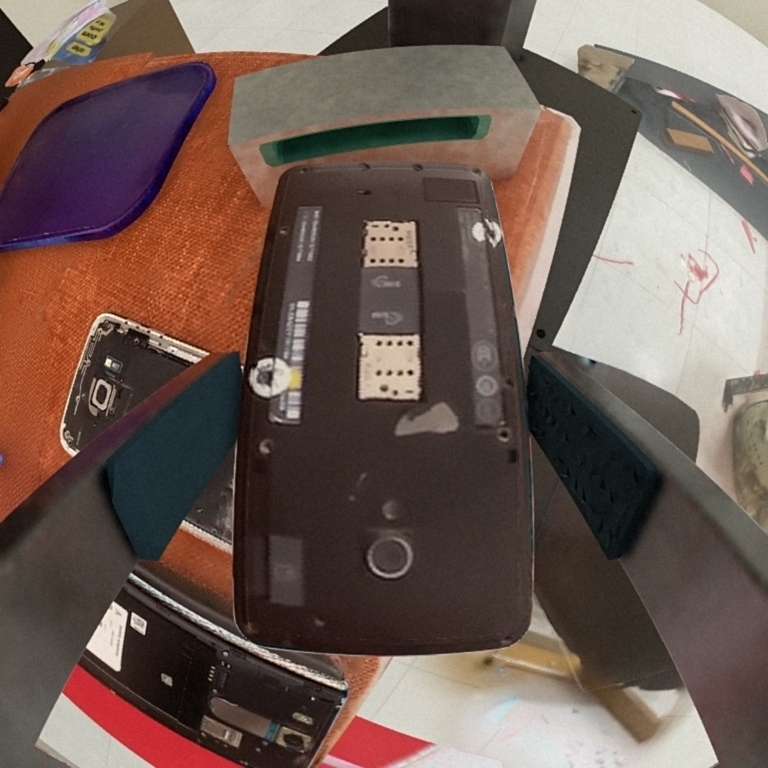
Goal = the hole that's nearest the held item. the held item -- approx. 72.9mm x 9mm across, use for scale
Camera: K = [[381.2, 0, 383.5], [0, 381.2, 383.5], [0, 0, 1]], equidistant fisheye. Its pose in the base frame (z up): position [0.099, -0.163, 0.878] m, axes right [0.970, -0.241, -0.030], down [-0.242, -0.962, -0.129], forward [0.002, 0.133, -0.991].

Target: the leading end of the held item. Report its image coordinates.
(384, 168)

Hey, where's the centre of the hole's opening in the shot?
(377, 135)

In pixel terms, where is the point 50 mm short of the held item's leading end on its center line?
(383, 286)

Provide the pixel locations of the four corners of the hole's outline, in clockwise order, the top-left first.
(270, 143), (480, 116), (475, 138), (279, 164)

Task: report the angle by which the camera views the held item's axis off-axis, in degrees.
41 degrees

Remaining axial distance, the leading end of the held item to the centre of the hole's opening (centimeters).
1.59 cm

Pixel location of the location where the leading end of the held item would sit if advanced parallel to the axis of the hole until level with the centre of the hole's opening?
(377, 138)

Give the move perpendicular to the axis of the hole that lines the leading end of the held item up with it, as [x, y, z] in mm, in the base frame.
[0.0, 0.0, 1.8]

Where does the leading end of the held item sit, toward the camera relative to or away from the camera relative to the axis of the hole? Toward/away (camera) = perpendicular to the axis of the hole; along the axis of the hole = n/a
away

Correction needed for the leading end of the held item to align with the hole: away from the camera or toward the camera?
toward

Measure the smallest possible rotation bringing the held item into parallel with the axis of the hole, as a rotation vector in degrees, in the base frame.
[9, -1, 9]

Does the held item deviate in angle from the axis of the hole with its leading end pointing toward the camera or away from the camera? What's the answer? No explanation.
away

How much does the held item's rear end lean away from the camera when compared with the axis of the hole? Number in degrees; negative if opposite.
-10

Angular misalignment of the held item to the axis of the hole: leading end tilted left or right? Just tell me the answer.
right

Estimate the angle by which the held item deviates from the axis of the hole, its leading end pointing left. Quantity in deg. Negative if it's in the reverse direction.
-8

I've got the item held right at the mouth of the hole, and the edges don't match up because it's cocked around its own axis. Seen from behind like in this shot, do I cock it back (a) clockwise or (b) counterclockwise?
b

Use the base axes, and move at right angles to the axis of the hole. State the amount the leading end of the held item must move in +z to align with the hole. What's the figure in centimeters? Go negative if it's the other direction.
0.18
